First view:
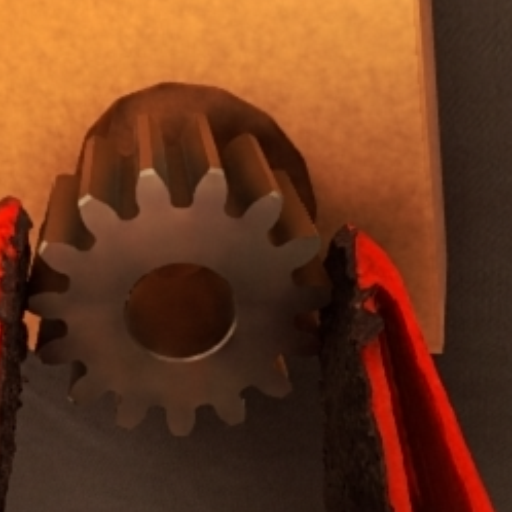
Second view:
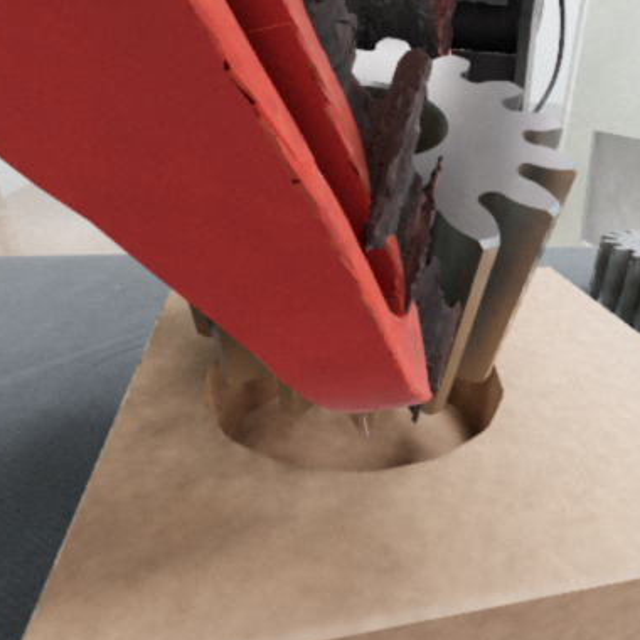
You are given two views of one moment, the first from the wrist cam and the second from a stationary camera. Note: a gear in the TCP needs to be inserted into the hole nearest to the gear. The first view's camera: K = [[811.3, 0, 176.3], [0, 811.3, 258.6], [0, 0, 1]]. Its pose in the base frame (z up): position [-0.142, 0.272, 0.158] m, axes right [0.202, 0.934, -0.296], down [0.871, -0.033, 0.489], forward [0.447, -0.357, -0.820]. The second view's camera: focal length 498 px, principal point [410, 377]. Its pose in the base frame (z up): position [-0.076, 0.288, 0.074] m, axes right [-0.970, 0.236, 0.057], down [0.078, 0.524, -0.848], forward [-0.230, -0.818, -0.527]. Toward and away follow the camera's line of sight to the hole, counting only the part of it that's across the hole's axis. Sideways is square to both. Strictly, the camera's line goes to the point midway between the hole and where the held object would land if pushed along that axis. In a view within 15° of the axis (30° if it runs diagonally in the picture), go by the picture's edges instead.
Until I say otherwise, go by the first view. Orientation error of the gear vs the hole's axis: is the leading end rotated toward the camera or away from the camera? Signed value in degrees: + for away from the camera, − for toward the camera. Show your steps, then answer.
Leading end at [171, 236]
20 mm back along its center line: [179, 295]
If it were straight, that would be at [129, 300]
The difference has a component of 25.8 px toward the camera
At about 5.5 px/mm, that's 25.8 / 5.5 = 4.7 mm
Its rear end leans asin(4.7 / 20) = 14° that way, so its leading end points away from the camera
Answer: 14
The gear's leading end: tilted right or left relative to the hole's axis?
left
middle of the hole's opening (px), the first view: [190, 203]
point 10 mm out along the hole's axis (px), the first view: [173, 229]
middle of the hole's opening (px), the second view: [357, 372]
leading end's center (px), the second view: [357, 298]
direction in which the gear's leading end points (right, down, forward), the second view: [-0.14, 0.60, 0.79]
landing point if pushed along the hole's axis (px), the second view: [357, 373]
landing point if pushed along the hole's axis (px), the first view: [192, 204]
